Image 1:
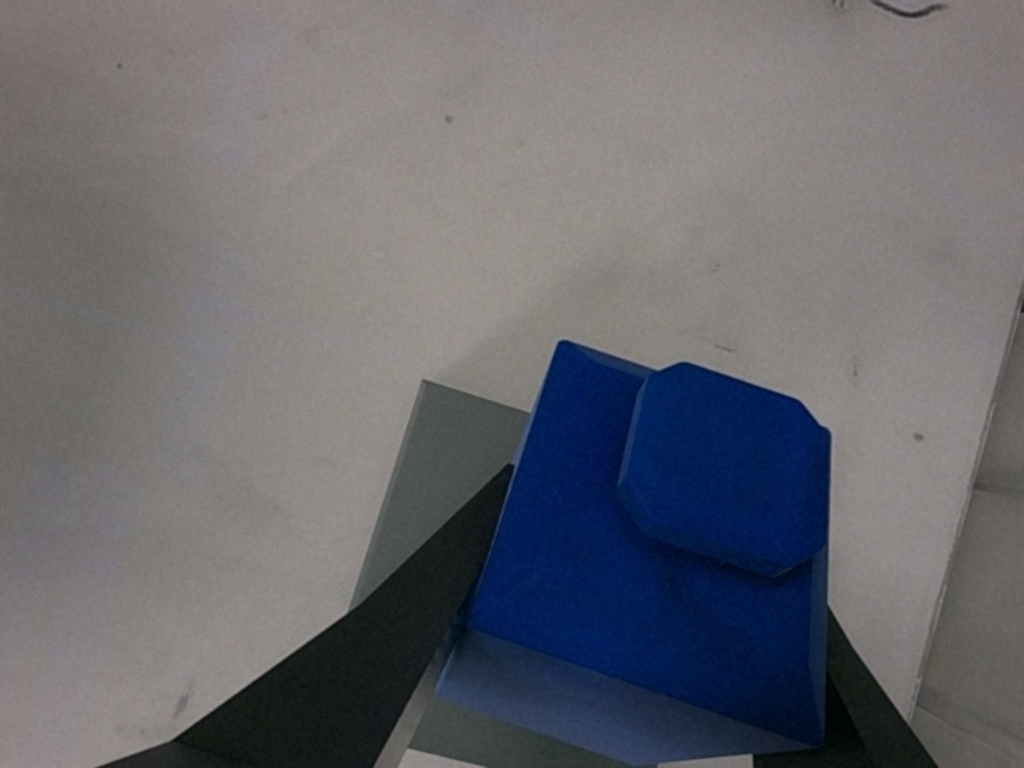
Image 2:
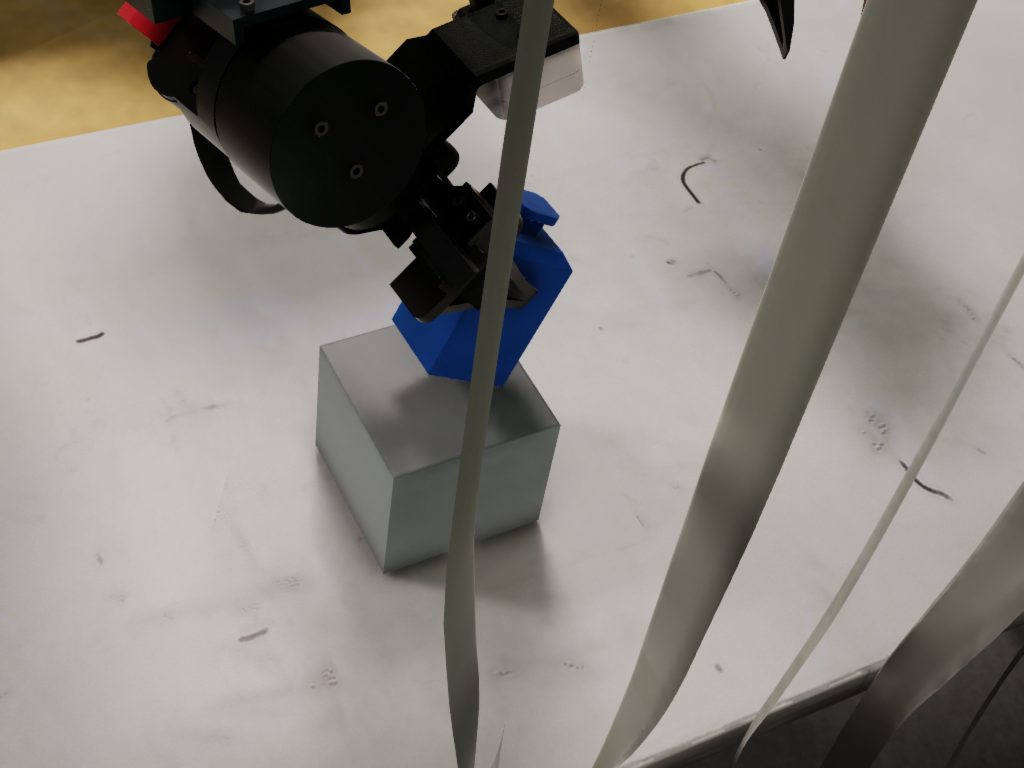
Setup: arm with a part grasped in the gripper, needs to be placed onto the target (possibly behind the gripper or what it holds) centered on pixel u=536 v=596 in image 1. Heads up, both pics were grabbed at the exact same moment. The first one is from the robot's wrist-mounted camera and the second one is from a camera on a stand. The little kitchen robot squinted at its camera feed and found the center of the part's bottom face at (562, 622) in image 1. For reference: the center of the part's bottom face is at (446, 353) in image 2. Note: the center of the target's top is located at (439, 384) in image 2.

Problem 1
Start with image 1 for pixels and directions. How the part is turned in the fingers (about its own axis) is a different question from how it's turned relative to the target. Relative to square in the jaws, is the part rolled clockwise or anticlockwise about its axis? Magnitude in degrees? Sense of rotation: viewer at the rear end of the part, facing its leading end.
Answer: Clockwise, 1.5 degrees
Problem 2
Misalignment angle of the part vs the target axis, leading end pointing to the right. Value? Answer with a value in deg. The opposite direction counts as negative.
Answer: -1.8
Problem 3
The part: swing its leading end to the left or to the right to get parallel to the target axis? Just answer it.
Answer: Right
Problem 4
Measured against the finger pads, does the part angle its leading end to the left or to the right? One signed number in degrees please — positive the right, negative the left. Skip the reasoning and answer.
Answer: +0.1
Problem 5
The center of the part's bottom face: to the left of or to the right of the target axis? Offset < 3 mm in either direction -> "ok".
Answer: ok
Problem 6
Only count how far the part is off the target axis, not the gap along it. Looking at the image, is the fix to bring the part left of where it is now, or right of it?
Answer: The fix is to bring it left.
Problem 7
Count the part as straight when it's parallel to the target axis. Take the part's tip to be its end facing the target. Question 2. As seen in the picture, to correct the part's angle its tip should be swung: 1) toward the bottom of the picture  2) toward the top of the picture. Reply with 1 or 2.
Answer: 2
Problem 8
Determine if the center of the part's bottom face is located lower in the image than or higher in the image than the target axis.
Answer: Higher
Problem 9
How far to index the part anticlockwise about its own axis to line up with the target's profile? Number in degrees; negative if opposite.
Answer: +3.7
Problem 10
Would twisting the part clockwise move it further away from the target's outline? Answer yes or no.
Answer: Yes
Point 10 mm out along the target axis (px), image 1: (544, 608)
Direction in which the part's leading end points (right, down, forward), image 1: [-0.16, 0.52, 0.84]
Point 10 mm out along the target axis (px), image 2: (441, 370)
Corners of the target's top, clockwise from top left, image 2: (318, 344), (480, 299), (561, 424), (393, 478)
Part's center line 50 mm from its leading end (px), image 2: (495, 270)
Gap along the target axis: 23.5 mm
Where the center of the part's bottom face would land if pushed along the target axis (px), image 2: (442, 385)
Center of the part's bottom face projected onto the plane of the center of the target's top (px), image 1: (542, 592)
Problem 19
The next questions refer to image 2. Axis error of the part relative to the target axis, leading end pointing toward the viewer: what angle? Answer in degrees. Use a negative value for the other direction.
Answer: +21.7
